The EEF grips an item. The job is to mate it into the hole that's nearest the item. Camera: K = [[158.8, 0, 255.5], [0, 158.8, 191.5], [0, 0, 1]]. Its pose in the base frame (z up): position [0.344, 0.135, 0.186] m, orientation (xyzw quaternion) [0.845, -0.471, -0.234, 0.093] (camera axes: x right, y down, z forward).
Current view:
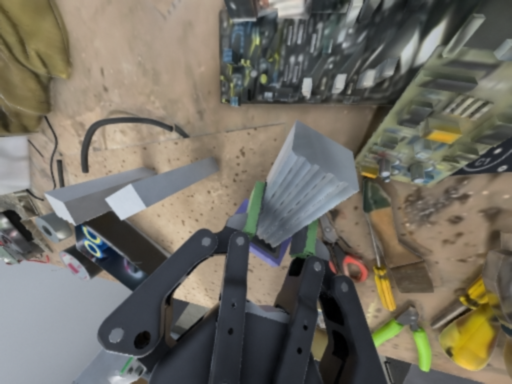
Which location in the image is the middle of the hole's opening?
(263, 231)
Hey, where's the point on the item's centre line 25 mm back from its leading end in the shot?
(269, 217)
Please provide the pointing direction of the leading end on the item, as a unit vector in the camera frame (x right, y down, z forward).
[-0.25, 0.51, 0.82]
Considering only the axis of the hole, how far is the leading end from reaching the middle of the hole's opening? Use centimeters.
Can't tell exactly from this far: roughly 0.10 to 2.00 cm. A closer look would help.
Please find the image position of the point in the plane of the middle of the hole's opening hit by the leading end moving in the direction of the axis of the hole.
(260, 227)
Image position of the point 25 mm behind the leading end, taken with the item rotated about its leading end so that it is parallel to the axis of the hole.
(269, 219)
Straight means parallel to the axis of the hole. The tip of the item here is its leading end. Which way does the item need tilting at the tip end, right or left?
Right
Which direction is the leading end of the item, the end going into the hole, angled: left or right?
left
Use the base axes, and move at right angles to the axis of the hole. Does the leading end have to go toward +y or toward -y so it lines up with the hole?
-y
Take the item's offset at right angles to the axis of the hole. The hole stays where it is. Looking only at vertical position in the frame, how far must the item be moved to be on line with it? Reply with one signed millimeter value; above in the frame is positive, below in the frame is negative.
-3.6 mm
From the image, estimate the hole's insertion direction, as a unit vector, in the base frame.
[-0.85, 0.00, -0.52]
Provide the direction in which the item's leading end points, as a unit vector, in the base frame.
[-0.89, -0.02, -0.45]
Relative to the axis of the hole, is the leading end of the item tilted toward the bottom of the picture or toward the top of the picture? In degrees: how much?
Down, 5 degrees
